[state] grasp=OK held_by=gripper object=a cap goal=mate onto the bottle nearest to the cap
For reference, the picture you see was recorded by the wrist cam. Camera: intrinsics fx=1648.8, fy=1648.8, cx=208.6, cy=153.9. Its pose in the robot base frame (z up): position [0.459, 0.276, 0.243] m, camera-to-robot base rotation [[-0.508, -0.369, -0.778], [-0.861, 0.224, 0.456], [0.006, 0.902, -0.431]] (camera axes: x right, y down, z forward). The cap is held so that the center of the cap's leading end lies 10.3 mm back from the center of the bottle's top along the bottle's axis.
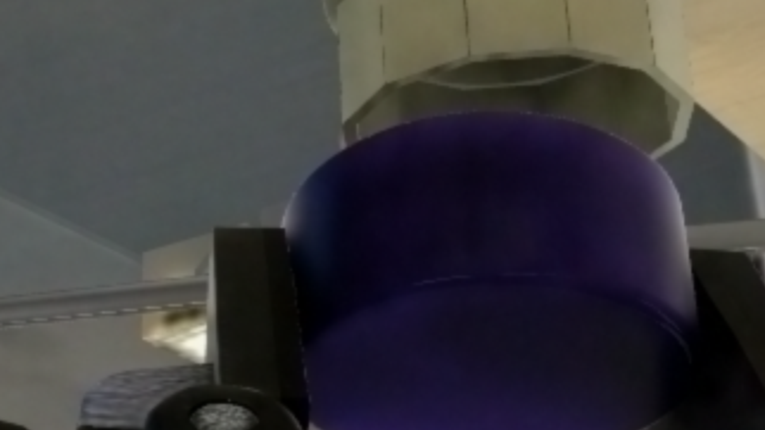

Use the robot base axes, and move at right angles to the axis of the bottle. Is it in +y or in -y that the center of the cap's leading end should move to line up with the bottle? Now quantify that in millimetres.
5 mm -y
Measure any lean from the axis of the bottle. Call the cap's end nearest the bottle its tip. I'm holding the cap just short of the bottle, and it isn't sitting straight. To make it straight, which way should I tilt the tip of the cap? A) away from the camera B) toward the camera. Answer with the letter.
B
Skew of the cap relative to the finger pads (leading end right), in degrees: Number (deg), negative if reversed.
0
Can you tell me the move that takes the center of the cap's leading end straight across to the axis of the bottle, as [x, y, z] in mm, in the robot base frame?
[-2.0, -4.6, 0.0]
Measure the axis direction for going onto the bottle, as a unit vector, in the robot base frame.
[0.00, 0.00, -1.00]
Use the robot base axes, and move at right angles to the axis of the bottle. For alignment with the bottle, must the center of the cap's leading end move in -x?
Yes
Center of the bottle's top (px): (515, 133)
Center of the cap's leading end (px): (475, 226)
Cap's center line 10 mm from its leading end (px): (481, 313)
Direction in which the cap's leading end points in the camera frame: [0.02, -0.83, 0.56]
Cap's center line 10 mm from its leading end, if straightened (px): (482, 319)
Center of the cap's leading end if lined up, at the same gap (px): (524, 224)
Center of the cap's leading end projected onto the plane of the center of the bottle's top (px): (467, 136)
